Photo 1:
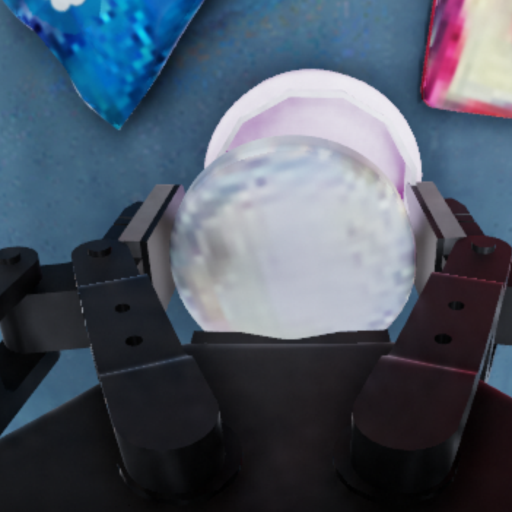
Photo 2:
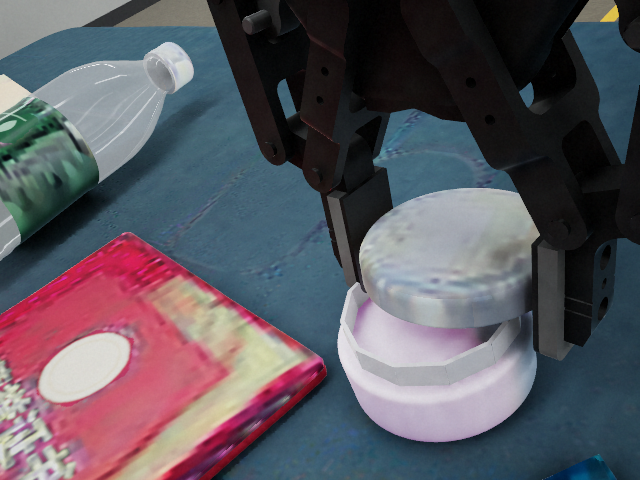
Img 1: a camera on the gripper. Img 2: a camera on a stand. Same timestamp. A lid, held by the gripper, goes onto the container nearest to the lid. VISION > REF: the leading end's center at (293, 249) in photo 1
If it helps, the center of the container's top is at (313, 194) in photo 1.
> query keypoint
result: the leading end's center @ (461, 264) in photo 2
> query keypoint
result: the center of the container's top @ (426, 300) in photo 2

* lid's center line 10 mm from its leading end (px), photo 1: (293, 268)
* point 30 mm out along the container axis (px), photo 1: (320, 233)
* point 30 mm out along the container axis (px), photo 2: (405, 220)
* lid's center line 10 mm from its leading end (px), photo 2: (458, 236)
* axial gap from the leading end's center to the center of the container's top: 5.5 mm
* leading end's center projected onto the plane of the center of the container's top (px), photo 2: (464, 278)
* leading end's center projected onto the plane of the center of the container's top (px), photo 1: (293, 241)

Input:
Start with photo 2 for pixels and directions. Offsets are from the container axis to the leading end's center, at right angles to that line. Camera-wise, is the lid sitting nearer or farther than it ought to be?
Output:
farther

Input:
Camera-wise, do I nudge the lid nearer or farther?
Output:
nearer

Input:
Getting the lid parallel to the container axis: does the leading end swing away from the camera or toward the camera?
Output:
away

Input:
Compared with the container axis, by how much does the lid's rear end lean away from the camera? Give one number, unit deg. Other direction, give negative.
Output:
4

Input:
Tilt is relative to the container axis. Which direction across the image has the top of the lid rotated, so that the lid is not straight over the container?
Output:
Right

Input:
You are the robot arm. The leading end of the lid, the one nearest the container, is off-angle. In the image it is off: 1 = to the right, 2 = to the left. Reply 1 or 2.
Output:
2

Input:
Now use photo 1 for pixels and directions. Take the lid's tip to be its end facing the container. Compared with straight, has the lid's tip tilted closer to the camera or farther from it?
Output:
Closer to the camera.

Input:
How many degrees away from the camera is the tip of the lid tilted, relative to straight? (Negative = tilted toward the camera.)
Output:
-7°
